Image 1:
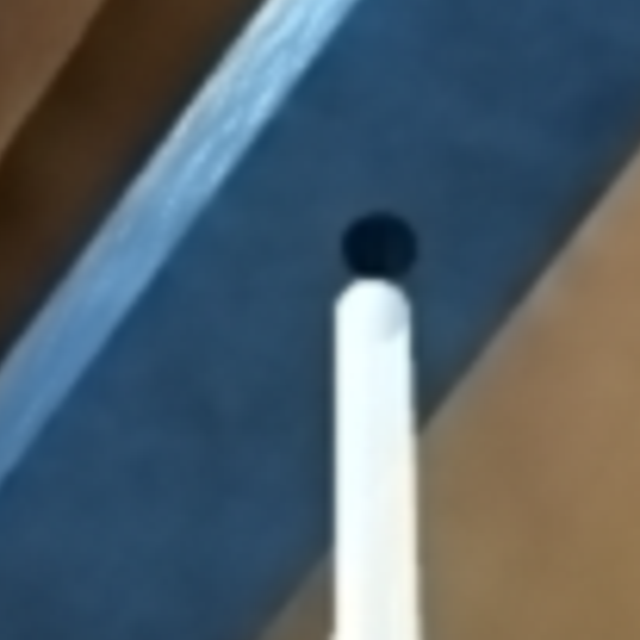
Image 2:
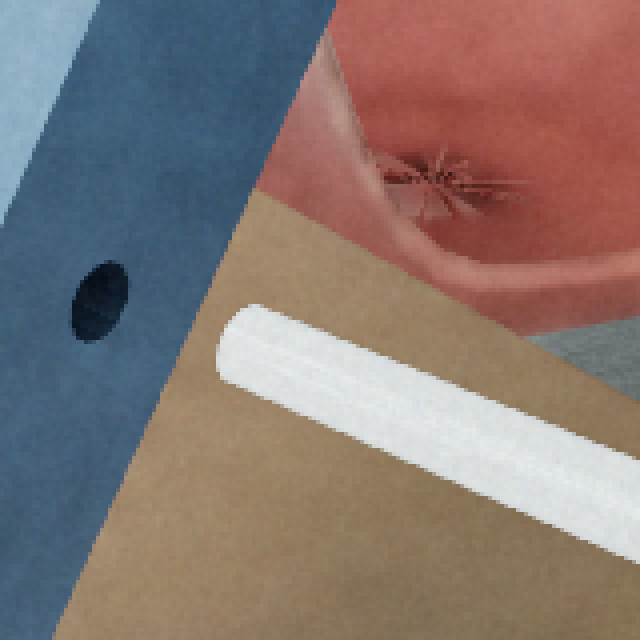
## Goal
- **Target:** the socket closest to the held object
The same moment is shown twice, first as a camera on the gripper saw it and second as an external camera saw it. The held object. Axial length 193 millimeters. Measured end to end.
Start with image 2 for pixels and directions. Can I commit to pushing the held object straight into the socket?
Not yet. Shift the held object 1.5 mm toward the bottom of the picture and 1.9 mm further from the camera. Then slide it straight in.

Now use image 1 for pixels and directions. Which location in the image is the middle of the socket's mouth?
(379, 247)

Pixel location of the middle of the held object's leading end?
(373, 312)

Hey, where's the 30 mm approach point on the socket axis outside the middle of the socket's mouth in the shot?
(385, 442)

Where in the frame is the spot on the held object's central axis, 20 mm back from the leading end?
(374, 446)

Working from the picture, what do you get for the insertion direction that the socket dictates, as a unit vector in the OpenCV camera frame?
[0.03, -0.30, 0.95]

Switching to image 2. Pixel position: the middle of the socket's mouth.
(100, 302)

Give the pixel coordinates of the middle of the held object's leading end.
(243, 344)

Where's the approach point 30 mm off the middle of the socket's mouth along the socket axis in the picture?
(425, 448)

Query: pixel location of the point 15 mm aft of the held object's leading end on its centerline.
(417, 418)

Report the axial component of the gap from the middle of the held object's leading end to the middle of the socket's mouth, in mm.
14.6

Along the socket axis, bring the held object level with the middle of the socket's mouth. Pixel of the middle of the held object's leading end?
(94, 278)

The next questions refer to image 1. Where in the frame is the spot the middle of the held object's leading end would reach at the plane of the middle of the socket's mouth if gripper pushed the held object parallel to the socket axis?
(371, 223)
